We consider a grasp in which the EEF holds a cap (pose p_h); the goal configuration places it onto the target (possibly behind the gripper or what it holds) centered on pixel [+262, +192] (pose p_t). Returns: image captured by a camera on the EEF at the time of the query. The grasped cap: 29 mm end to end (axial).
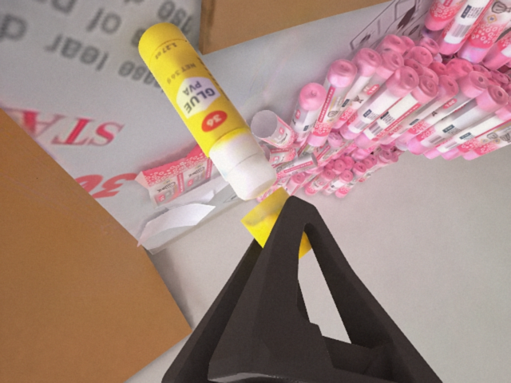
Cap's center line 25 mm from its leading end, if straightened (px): [291, 248]
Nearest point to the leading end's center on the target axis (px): [266, 197]
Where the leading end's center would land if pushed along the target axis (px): [257, 198]
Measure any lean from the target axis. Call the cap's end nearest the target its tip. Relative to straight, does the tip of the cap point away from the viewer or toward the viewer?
toward
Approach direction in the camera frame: [-0.55, -0.81, 0.19]
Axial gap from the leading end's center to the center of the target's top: 3 mm
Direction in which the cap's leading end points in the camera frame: [-0.64, -0.76, 0.10]
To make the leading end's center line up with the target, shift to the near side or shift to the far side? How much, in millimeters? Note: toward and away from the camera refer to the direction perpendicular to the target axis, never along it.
Can't tell exactly from this view: somewhere between 14 mm to the near side and 2 mm to the near side. A closer look or another angle would help.
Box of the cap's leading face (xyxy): [240, 186, 282, 220]
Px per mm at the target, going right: 2.2
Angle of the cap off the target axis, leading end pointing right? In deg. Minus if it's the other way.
-5.5
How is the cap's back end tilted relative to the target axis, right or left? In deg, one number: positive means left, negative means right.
-5.5
